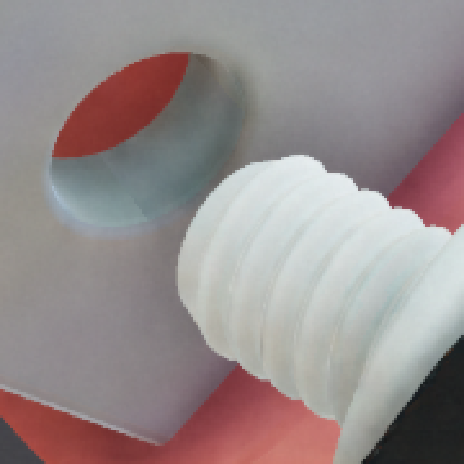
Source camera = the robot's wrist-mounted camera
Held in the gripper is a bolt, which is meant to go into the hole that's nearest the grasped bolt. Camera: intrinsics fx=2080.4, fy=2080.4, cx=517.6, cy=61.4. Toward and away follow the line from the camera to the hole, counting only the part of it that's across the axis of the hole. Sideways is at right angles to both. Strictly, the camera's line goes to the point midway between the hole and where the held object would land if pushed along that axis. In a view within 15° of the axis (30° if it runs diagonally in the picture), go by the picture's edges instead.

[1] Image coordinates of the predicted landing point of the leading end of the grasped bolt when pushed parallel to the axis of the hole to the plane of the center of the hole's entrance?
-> (179, 163)

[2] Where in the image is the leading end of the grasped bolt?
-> (241, 239)

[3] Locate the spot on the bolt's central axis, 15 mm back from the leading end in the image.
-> (402, 331)

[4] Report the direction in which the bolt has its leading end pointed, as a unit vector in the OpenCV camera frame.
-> [-0.79, -0.38, 0.48]

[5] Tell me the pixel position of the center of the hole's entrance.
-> (151, 144)

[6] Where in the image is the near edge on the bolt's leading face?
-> (207, 193)

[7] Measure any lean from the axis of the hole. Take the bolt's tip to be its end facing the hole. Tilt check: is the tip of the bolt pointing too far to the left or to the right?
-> left

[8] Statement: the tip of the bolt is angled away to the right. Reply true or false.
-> false

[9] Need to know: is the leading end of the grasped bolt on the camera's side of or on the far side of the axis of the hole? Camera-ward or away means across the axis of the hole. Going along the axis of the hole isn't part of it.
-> Far side

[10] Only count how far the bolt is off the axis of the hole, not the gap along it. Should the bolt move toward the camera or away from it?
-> toward

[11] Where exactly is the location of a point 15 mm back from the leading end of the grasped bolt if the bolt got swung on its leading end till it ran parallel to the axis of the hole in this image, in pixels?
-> (350, 372)

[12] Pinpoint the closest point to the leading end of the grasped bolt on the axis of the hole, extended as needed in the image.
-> (213, 221)

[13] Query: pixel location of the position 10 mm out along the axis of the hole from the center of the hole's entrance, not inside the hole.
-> (217, 225)
